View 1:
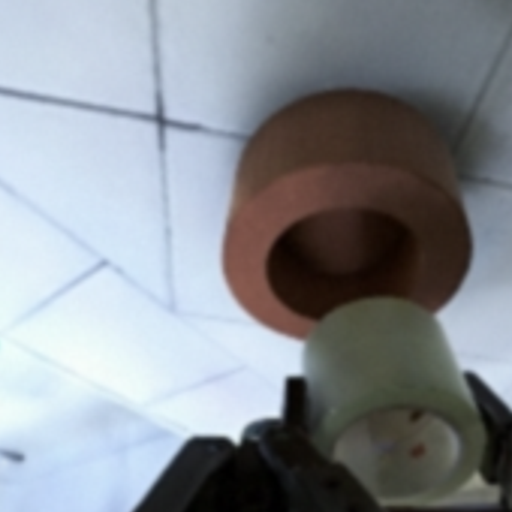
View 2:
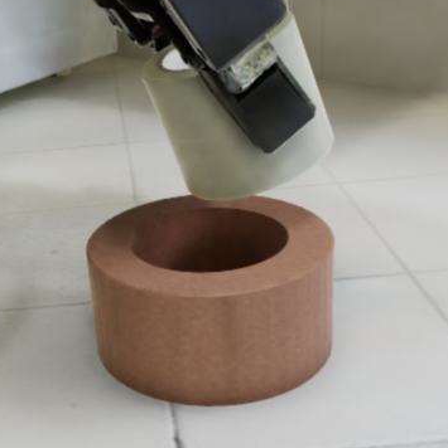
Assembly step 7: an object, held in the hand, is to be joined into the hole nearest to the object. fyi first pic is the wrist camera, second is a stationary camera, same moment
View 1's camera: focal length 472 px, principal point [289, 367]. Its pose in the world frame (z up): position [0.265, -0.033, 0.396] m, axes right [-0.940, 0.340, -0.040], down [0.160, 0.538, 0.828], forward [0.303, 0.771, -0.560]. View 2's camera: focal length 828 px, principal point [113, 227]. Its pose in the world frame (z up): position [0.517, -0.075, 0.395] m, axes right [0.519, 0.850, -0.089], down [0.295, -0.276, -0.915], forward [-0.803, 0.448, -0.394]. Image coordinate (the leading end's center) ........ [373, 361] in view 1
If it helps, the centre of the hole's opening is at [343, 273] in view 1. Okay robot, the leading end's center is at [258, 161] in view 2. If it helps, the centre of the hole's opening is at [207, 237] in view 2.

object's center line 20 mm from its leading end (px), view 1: [381, 396]
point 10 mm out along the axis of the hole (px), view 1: [344, 293]
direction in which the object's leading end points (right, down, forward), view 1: [0.01, -0.62, 0.79]
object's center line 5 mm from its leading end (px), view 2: [254, 149]
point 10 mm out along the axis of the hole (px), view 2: [206, 212]
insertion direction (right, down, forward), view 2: [0.09, 0.91, 0.39]
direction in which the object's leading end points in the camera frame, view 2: [0.39, 0.83, 0.39]
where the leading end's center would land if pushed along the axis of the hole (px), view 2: [259, 213]
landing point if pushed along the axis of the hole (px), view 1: [370, 318]
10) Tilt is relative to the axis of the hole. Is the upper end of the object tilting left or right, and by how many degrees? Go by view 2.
Left, 17 degrees
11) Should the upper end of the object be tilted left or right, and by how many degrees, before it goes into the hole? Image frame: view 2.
Right, 17 degrees
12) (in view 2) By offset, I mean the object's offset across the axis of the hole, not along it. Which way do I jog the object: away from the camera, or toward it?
toward
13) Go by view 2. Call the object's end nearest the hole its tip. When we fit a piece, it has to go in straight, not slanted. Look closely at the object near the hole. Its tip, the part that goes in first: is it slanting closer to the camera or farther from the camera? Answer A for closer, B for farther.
B
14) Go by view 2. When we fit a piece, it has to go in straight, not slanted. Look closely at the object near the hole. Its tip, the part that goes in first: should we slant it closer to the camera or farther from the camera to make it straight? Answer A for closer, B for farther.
A
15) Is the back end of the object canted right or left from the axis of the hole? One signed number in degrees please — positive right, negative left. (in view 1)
5
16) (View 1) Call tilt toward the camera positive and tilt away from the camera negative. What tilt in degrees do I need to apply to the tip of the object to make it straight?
+17°
